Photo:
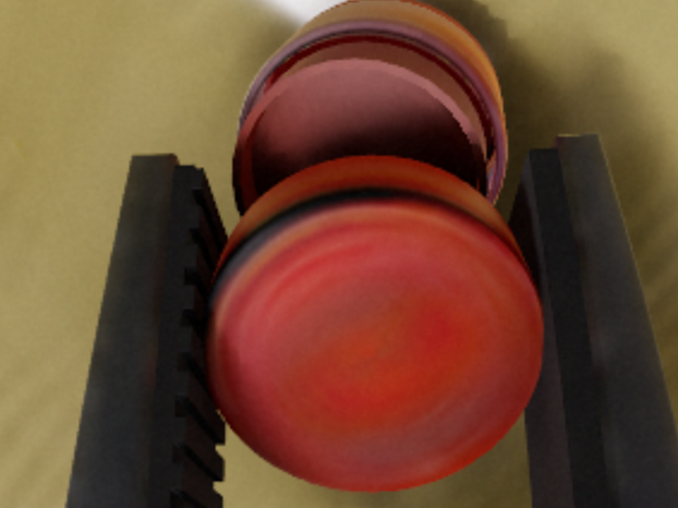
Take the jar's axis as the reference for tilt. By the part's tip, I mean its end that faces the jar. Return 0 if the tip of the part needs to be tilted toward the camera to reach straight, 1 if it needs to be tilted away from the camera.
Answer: 0

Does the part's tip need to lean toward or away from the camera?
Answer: It needs to lean toward the camera.

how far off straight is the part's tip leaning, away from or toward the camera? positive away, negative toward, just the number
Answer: +5.9°

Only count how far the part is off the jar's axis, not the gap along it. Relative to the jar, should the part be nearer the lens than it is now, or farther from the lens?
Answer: Nearer

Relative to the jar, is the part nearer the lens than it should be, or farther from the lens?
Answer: Farther

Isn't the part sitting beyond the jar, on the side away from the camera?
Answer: Yes

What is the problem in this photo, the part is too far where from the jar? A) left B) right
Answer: B

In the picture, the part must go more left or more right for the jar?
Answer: More left

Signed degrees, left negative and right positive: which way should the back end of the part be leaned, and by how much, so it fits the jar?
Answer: -6.1°

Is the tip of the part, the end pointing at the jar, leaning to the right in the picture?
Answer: No
